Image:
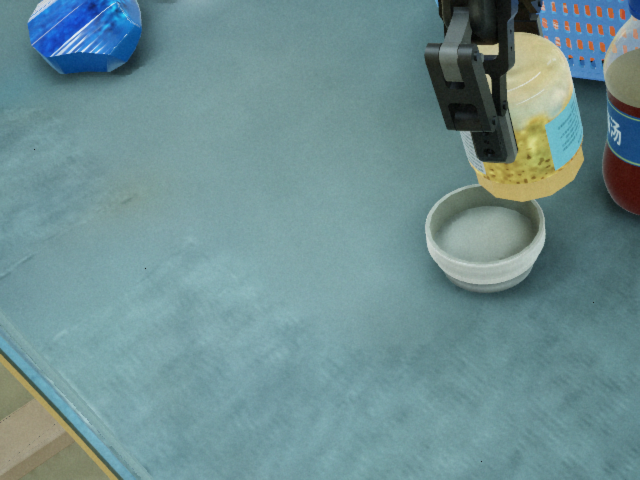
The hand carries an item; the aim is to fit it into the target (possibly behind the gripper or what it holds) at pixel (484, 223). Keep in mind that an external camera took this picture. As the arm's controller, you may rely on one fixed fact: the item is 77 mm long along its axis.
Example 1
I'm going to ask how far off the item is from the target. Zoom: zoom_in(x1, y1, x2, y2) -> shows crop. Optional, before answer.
zoom_in(330, 10, 640, 320)
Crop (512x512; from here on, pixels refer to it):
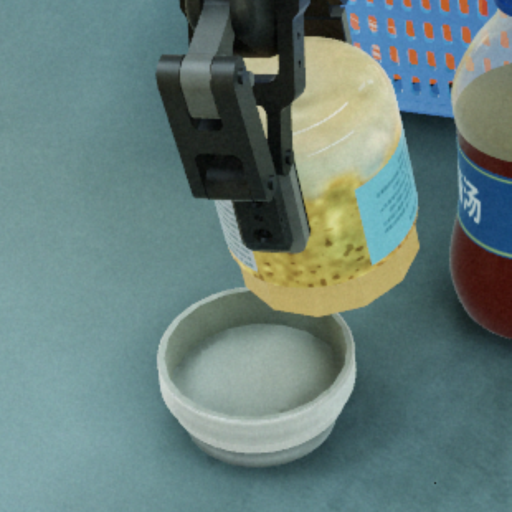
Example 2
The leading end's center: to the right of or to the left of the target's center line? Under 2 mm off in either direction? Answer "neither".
Right
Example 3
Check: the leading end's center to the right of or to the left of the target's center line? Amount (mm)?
Right, 28.1 mm
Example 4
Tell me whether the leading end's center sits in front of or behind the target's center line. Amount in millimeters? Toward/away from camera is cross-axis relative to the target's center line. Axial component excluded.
Behind, 14.6 mm
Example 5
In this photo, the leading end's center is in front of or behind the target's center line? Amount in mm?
Behind, 14.6 mm
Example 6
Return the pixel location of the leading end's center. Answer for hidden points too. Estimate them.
[329, 250]
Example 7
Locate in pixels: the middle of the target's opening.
[255, 351]
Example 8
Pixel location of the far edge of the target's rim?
[252, 290]
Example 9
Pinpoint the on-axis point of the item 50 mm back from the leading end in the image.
[303, 146]
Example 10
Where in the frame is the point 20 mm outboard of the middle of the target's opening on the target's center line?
[252, 310]
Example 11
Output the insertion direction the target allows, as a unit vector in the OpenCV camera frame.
[0.13, 0.71, 0.69]
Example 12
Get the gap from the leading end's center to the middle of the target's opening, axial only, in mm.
32.2 mm
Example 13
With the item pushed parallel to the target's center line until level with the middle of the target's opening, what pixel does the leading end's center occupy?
[333, 317]
